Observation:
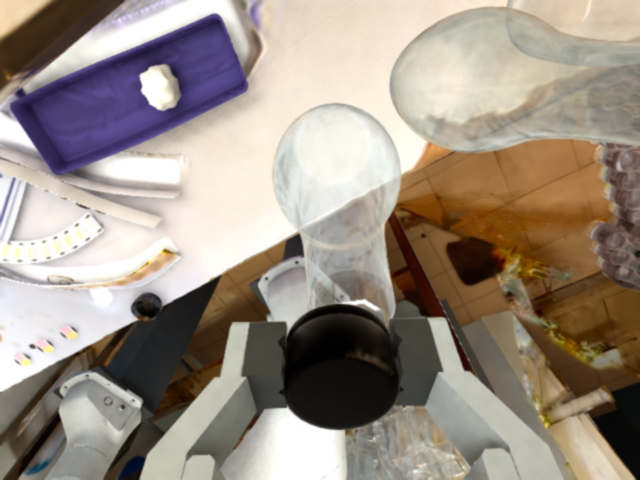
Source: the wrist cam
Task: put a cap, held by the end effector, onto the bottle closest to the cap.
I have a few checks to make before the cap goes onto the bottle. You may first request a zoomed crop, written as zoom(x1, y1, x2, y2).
zoom(250, 250, 470, 470)
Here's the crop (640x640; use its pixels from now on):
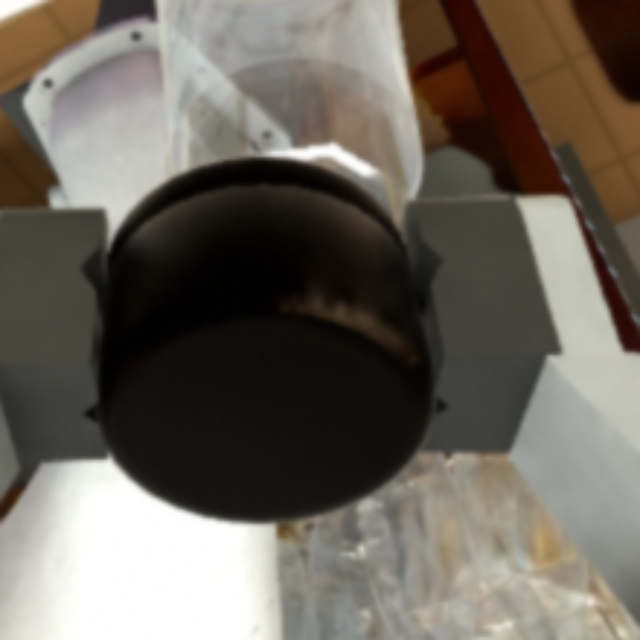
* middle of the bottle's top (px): (302, 240)
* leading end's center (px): (255, 274)
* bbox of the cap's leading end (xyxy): [106, 154, 405, 378]
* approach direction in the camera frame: [0.01, -0.43, 0.91]
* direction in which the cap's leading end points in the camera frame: [-0.01, -0.47, 0.88]
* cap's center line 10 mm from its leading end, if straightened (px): (260, 348)
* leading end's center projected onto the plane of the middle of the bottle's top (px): (254, 243)
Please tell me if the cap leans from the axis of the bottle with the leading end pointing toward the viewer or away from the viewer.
toward
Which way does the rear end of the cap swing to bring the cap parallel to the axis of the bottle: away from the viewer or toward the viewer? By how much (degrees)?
3° toward
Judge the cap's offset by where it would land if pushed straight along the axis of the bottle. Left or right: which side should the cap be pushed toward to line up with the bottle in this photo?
right
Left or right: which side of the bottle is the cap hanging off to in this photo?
left
